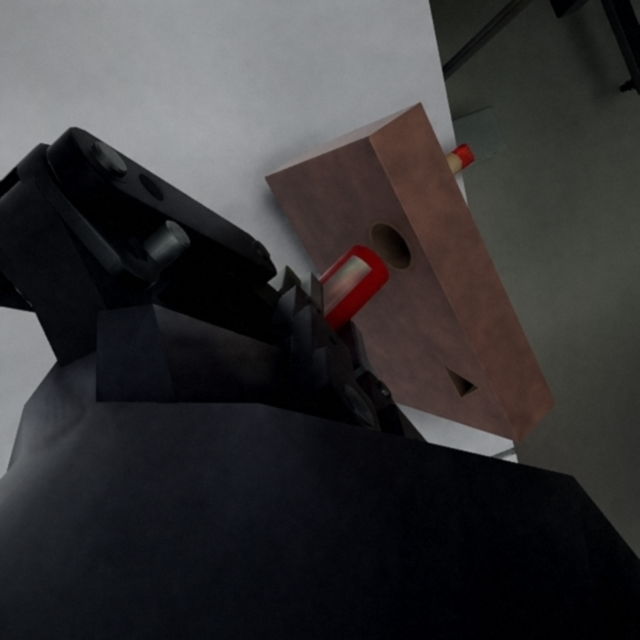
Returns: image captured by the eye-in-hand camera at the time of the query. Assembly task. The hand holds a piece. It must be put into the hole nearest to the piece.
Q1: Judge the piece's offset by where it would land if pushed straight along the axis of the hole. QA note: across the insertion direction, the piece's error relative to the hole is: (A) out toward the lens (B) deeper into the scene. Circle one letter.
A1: A

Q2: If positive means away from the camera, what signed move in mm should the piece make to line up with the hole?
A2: +2.2 mm

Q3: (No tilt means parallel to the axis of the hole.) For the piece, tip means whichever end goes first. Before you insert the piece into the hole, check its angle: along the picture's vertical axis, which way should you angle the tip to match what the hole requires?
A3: Down

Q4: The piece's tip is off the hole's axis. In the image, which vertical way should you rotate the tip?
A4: Down
